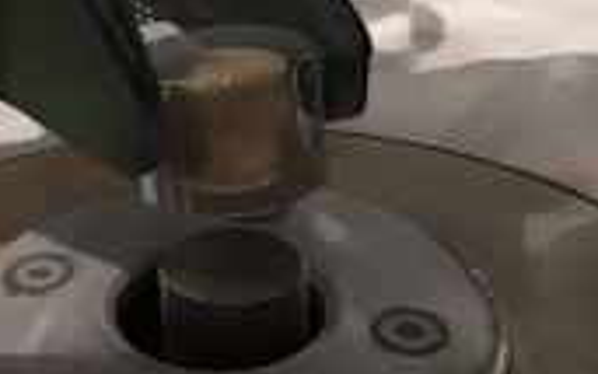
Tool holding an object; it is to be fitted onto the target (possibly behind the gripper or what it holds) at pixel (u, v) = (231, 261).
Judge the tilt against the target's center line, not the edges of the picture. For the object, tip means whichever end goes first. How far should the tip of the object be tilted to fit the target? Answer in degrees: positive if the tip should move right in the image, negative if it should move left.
-3°
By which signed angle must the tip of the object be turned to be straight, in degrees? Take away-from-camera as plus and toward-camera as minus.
+4°
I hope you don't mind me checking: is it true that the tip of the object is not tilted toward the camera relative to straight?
No
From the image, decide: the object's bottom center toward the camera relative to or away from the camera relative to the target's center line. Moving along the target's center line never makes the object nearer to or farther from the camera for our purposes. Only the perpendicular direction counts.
Away
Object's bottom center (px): [230, 177]
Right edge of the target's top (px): [305, 260]
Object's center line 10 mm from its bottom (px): [221, 102]
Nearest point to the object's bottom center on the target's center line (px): [226, 187]
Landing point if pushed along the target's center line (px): [234, 250]
